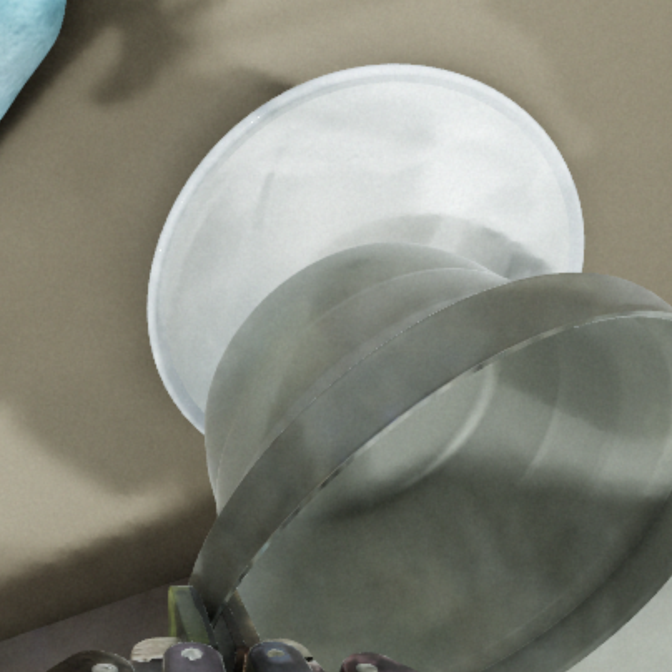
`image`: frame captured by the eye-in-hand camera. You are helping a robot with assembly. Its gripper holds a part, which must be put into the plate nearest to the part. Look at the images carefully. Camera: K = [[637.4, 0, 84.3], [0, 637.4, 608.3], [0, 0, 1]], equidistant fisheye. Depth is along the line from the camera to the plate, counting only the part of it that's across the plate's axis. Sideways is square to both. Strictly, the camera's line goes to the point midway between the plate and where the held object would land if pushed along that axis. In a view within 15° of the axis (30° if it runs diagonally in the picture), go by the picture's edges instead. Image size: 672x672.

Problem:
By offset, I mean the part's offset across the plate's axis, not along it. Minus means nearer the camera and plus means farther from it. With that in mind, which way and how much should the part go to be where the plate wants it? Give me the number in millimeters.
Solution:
-21 mm

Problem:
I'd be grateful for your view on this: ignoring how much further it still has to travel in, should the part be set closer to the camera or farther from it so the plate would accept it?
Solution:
closer

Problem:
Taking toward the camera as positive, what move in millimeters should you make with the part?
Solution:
21 mm

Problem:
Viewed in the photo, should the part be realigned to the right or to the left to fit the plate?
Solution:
Right

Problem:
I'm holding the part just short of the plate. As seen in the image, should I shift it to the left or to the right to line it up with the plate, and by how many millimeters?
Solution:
To the right, 33 mm

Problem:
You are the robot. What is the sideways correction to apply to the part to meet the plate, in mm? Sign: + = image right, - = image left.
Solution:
+33 mm

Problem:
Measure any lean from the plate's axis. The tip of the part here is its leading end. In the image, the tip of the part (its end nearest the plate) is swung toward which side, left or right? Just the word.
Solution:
left

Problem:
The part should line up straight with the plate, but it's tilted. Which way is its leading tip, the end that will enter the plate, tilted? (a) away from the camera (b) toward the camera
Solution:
a

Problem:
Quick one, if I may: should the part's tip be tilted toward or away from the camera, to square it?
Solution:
Toward
